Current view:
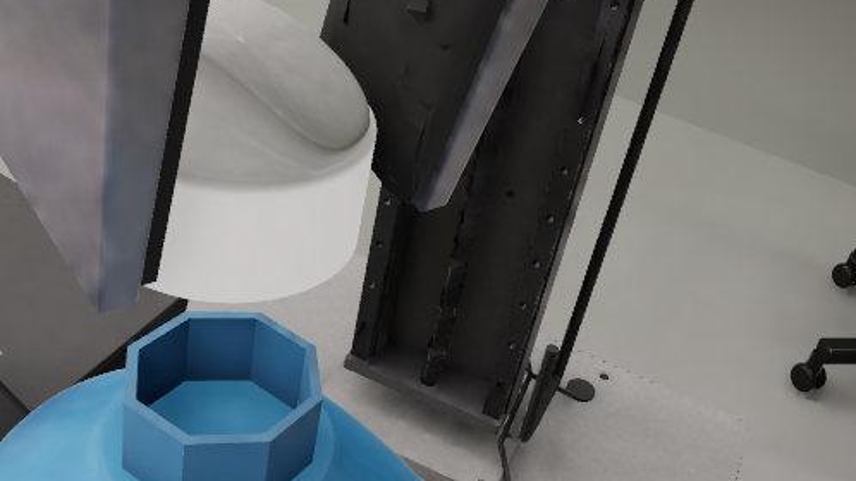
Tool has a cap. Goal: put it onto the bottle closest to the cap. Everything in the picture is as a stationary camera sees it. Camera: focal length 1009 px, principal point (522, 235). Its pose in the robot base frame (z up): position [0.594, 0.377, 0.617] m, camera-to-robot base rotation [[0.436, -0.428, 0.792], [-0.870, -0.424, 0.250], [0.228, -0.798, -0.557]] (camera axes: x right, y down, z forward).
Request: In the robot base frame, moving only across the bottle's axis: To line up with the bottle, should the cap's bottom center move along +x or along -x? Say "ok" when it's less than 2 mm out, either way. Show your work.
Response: Move right ≈ 1.2 mm, along [0.60, -0.80, 0.00]
Move to the far side ≈ -2.8 mm, along [0.80, 0.60, 0.00]
x: 1.2 × 0.6 + -2.8 × 0.8 = -1.5 mm
So: ok

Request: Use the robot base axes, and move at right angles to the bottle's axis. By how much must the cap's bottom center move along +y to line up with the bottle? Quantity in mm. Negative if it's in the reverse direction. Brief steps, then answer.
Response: Move right ≈ 1.2 mm, along [0.60, -0.80, 0.00]
Move to the far side ≈ -2.8 mm, along [0.80, 0.60, 0.00]
y: 1.2 × -0.8 + -2.8 × 0.6 = -2.6 mm
So: -2.6

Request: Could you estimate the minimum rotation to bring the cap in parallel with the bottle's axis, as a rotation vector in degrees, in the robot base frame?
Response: [2, 0, 0]

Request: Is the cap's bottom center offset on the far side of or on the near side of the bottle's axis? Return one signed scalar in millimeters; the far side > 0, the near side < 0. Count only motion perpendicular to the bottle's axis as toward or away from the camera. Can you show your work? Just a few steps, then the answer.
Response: Bottom at (228, 221), bottle at (225, 372)
Gap along the axis ≈ 22.8 mm
Pushed straight on, it lands at (217, 357)
Its miss has a component of 14.6 px to the far side
Scale that way ≈ 5.23 px/mm
Offset = 14.6 / 5.23 = 2.8 mm
So: 2.8

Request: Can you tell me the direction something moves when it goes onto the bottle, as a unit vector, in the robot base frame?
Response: [0.00, 0.00, -1.00]

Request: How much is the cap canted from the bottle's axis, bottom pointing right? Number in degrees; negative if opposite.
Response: 1

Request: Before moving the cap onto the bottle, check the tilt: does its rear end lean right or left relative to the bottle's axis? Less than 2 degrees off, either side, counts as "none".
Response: none

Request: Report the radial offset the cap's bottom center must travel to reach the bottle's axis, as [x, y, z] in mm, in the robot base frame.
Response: [-1.5, -2.6, 0.0]
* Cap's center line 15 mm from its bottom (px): (234, 113)
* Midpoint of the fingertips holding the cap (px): (240, 173)
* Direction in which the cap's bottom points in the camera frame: [-0.21, 0.81, 0.55]
